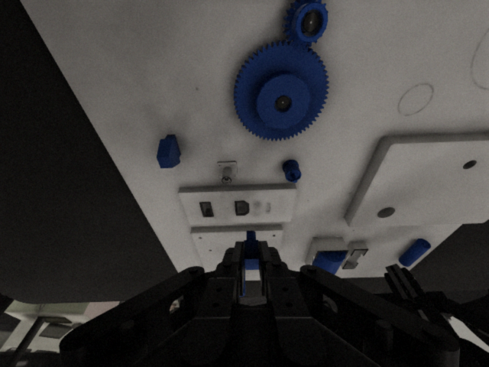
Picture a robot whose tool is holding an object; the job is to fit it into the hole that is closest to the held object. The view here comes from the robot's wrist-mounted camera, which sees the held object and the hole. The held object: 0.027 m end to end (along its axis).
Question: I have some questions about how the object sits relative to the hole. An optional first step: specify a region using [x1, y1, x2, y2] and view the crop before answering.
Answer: [190, 180, 300, 290]
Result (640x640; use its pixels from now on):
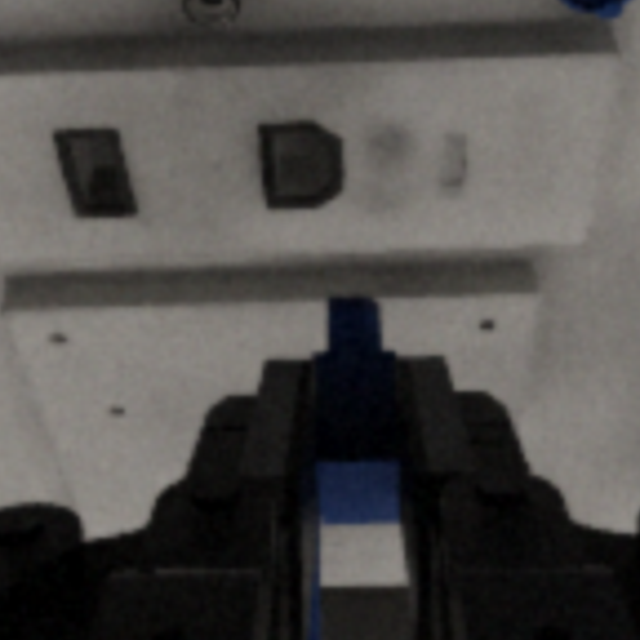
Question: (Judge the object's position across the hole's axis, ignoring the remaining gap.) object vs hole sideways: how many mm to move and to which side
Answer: 8 mm, left
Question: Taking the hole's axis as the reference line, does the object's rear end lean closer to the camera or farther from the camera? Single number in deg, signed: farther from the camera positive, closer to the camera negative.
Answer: 3.9
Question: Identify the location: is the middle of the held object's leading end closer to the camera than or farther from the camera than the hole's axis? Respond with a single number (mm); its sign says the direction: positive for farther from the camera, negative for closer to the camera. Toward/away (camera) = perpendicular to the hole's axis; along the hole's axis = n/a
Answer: 0
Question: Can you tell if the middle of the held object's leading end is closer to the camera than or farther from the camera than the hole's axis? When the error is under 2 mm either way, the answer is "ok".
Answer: ok
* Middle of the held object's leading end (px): x=355, y=324
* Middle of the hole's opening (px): x=302, y=167
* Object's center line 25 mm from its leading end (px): x=359, y=483
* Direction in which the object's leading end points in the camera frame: [0.00, -0.70, 0.71]
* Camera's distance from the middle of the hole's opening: 20.1 cm
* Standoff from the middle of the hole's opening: 33 mm
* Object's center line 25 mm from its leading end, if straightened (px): x=362, y=477
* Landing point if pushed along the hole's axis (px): x=348, y=165
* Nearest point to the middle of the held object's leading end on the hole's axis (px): x=302, y=326
